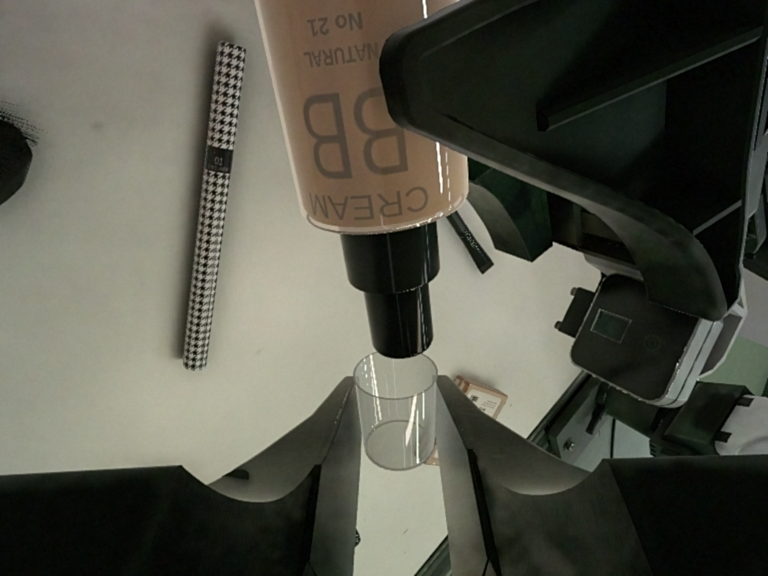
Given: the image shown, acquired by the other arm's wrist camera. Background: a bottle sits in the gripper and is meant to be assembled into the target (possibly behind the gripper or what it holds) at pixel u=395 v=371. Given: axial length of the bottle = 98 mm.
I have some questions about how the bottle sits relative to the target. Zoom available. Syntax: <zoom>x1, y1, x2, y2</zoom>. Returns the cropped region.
<zoom>240, 90, 600, 450</zoom>
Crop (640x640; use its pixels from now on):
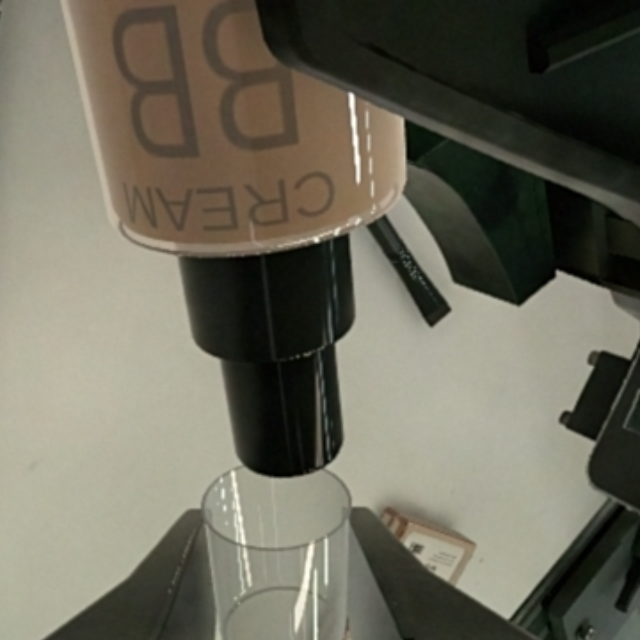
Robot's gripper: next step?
Tilt the bottle's tail end 4° to the right, pivoting on its leading end. Shift the bottle 2 mm to the left. Then slide it straight in.
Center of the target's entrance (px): (276, 500)
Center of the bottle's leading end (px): (290, 449)
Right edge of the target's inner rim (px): (348, 497)
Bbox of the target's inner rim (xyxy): [204, 460, 348, 546]
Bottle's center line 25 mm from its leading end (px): (269, 295)
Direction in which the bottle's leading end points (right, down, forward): [0.13, 0.88, 0.46]
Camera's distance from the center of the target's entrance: 12.8 cm
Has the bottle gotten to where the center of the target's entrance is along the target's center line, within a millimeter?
No
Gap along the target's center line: 8 mm
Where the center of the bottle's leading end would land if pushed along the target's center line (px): (291, 493)
